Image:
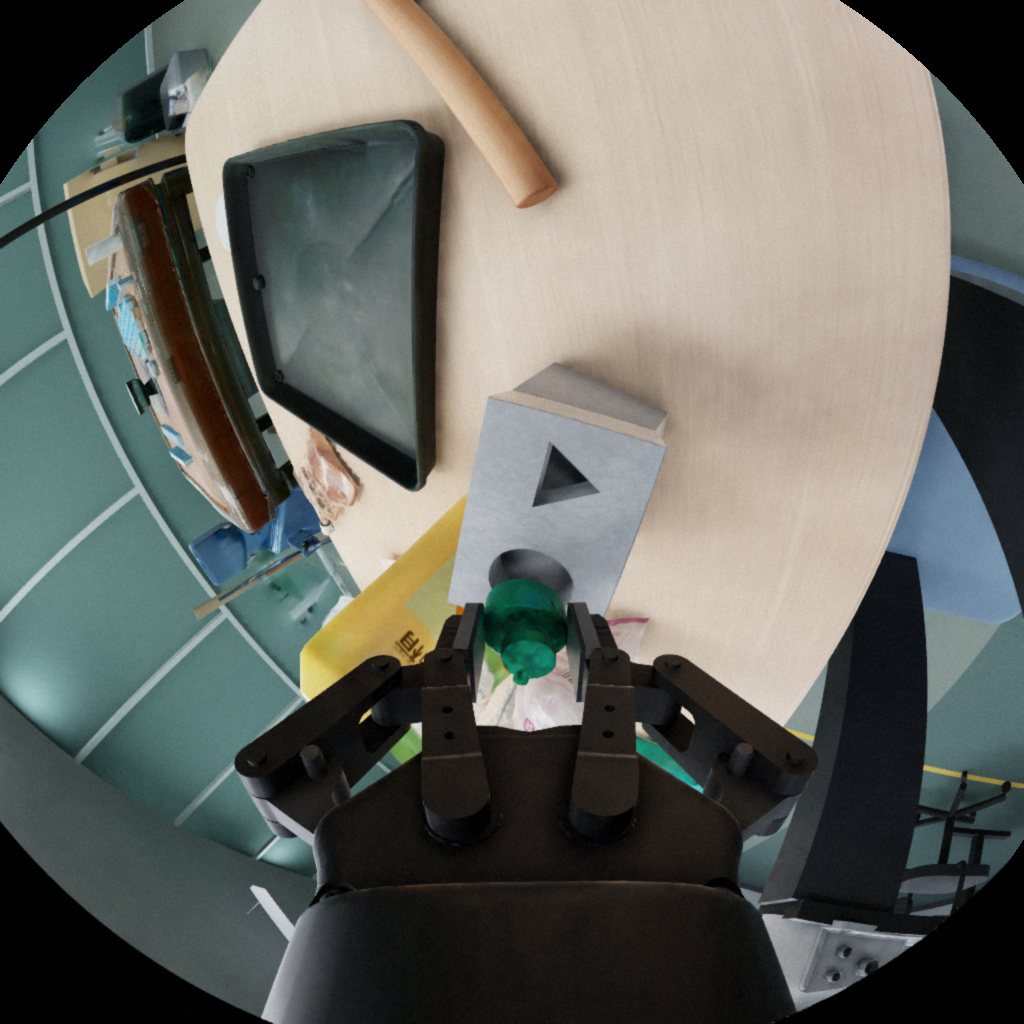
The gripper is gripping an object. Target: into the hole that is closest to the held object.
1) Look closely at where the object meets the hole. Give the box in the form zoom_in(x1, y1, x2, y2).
zoom_in(430, 480, 650, 700)
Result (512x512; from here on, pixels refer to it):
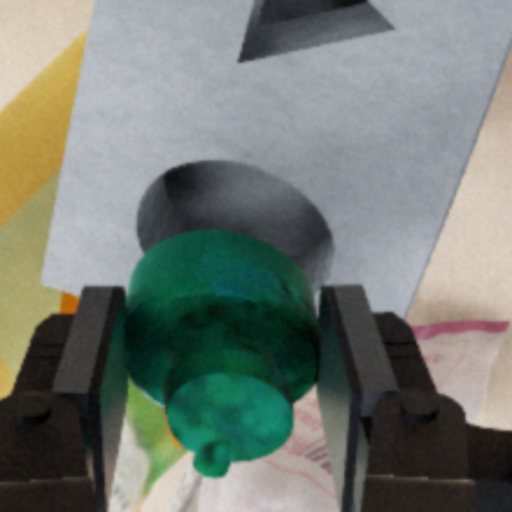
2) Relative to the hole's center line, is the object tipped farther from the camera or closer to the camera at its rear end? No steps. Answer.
Closer
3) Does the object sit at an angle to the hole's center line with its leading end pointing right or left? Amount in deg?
Left, 12 degrees
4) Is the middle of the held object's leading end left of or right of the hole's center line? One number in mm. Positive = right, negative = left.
2
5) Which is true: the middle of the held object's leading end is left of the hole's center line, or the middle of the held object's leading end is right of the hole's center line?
Right
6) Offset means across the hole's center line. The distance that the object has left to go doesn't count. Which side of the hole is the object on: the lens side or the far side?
the far side
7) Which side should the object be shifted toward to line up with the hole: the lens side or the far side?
the lens side
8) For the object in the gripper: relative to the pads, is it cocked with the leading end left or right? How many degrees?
Left, 1 degree
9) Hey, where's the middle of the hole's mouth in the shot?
(234, 240)
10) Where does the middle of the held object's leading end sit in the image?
(221, 300)
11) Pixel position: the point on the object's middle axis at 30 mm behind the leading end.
(228, 396)
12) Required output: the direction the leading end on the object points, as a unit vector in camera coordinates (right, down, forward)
[-0.01, -0.31, 0.95]
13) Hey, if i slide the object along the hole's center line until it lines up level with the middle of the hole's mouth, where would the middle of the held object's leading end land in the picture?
(235, 263)
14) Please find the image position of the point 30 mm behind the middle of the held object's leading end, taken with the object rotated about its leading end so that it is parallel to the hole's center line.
(186, 399)
